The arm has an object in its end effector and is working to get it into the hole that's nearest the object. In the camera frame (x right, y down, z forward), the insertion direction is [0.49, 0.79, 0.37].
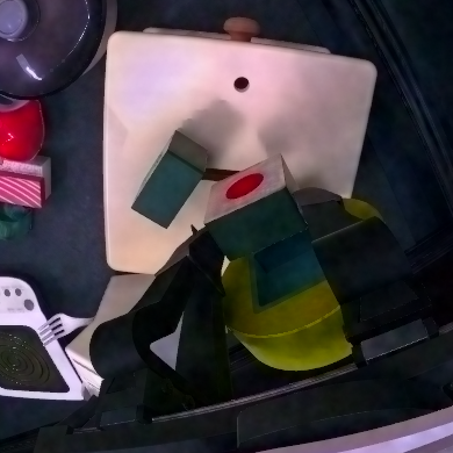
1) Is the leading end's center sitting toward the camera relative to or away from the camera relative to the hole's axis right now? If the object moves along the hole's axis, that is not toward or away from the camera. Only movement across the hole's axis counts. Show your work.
Leading end at [266, 223], hole at [295, 258]
Gap along the axis ≈ 13.6 mm
Pushed straight in, it lands at [281, 245]
Its miss has a component of 19.1 px away from the camera
Scale that way ≈ 1.2 px/mm
Offset = 19.1 / 1.2 = 15.9 mm
Final answer: away

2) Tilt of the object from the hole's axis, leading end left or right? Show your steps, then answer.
Leading end at [266, 223]
20 mm back along its center line: [245, 188]
If it were straight, that would be at [243, 189]
The difference has a component of 2.6 px right
At about 2.33 px/mm, that's 2.6 / 2.33 = 1.1 mm
Its rear end leans asin(1.1 / 20) = 3° that way, so its leading end points left
Final answer: left

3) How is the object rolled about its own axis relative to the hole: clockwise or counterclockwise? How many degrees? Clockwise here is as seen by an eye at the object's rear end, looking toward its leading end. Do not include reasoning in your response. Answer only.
4° clockwise
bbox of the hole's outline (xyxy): [253, 215, 346, 308]
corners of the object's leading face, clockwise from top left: [232, 219], [299, 188], [308, 229], [228, 263]
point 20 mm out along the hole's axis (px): [272, 225]
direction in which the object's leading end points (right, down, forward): [0.44, 0.82, 0.38]
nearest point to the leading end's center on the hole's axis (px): [279, 236]
